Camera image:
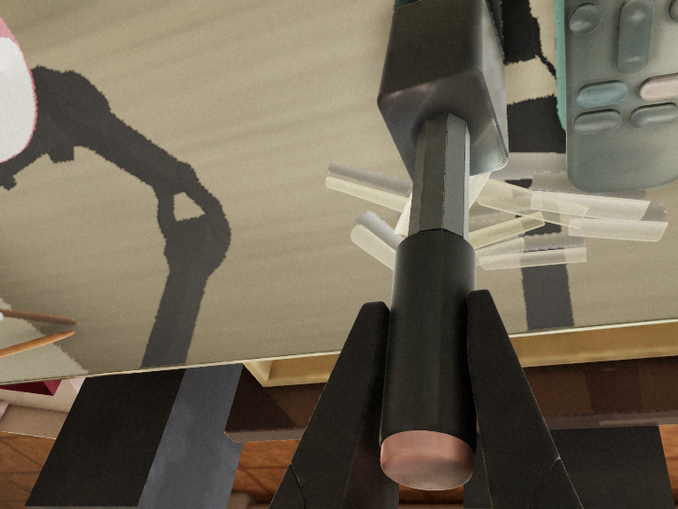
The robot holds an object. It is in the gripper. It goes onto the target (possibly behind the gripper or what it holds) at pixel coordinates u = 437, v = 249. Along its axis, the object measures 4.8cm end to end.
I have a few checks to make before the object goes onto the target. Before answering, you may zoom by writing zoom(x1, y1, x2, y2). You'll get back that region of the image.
zoom(340, 160, 660, 480)
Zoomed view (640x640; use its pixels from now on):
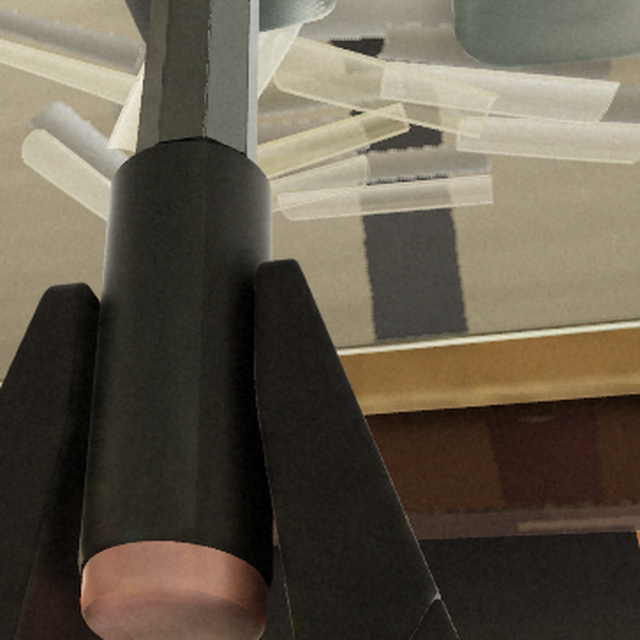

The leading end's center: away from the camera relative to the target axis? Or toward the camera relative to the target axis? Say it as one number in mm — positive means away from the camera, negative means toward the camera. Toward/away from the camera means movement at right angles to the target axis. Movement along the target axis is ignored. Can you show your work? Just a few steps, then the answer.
Leading end at (190, 196), target at (194, 178)
Gap along the axis ≈ 0.6 mm
Pushed straight on, it lands at (190, 192)
Its miss has a component of 14.2 px away from the camera
Scale that way ≈ 6.33 px/mm
Offset = 14.2 / 6.33 = 2.2 mm
=> 2.2

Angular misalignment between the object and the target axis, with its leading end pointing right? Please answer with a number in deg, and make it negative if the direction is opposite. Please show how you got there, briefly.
Leading end at (190, 196)
30 mm back along its center line: (179, 444)
If it were straight, that would be at (175, 442)
The difference has a component of 4.3 px right
At about 11.11 px/mm, that's 4.3 / 11.11 = 0.4 mm
Its tail end leans asin(0.4 / 30) = 1° that way, so its leading end points left
=> -1

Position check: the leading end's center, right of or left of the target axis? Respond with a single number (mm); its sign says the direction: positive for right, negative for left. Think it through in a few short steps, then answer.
Leading end at (190, 196), target at (194, 178)
Gap along the axis ≈ 0.6 mm
Pushed straight on, it lands at (190, 192)
Its miss has a component of 3.5 px left
Scale that way ≈ 9.5 px/mm
Offset = 3.5 / 9.5 = 0.4 mm
=> -0.4
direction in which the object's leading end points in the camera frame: [0.13, -0.75, 0.65]
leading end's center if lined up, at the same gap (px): (194, 182)
